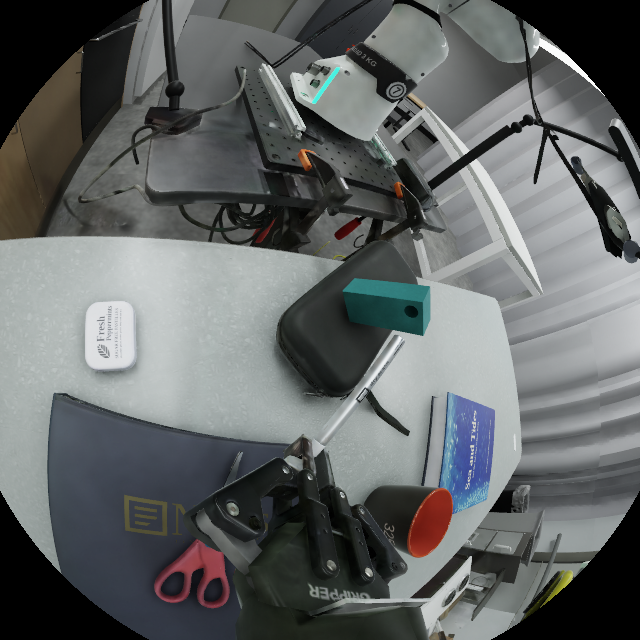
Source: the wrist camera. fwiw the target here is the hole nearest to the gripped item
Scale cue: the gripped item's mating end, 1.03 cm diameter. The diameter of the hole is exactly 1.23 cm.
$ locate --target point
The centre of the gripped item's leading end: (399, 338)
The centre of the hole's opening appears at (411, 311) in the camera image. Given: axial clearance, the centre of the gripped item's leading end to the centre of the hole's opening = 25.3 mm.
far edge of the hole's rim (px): (408, 316)
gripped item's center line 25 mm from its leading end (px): (381, 364)
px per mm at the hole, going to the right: 1.2
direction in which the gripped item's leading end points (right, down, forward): [0.63, -0.75, 0.21]
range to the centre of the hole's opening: 21.0 cm
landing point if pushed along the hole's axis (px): (410, 319)

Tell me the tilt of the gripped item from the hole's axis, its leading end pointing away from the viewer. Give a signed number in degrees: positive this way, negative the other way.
-23

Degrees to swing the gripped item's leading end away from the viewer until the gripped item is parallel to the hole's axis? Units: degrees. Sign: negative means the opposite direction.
23

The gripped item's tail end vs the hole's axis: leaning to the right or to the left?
left

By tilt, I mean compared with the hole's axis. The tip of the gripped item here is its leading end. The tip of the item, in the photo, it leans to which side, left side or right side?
right

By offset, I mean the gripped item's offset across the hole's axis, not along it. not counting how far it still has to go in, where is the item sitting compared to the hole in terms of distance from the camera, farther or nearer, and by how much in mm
farther, 7.7 mm
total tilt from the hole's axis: 24 degrees
